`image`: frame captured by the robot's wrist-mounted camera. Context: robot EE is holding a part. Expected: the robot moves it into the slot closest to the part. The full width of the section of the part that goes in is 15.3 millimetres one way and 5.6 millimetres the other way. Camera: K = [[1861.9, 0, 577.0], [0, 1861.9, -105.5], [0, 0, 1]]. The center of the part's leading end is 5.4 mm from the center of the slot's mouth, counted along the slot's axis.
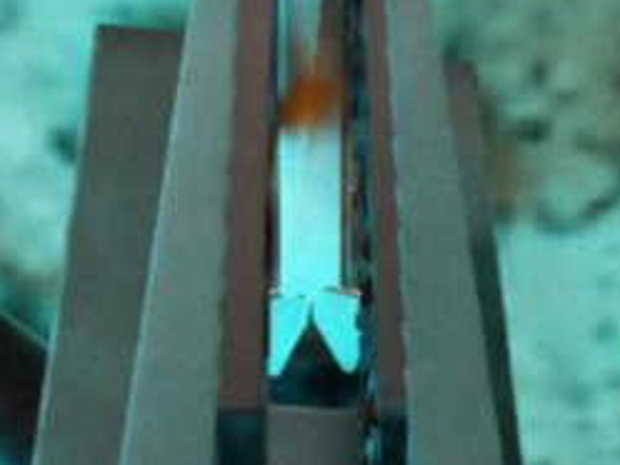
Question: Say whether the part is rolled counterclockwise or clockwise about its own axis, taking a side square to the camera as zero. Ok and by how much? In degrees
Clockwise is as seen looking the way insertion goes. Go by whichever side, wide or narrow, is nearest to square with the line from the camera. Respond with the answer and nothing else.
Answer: Counterclockwise, 2°
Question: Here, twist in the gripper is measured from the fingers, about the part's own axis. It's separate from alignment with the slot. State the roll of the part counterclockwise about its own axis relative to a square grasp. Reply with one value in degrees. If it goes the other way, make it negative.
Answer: 1
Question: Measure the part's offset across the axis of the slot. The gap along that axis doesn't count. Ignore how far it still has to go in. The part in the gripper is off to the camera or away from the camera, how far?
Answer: To the camera, 2.3 mm.
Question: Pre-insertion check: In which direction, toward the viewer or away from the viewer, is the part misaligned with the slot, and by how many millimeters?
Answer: Toward the viewer, 2.3 mm
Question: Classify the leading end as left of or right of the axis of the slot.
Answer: Left
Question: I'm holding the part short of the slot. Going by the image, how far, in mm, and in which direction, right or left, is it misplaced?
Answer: 3.4 mm, left
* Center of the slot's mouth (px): [338, 385]
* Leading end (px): [311, 360]
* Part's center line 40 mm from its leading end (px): [311, 61]
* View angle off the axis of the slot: 42°
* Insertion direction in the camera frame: [-0.23, 0.81, 0.53]
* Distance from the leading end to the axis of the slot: 4.1 mm
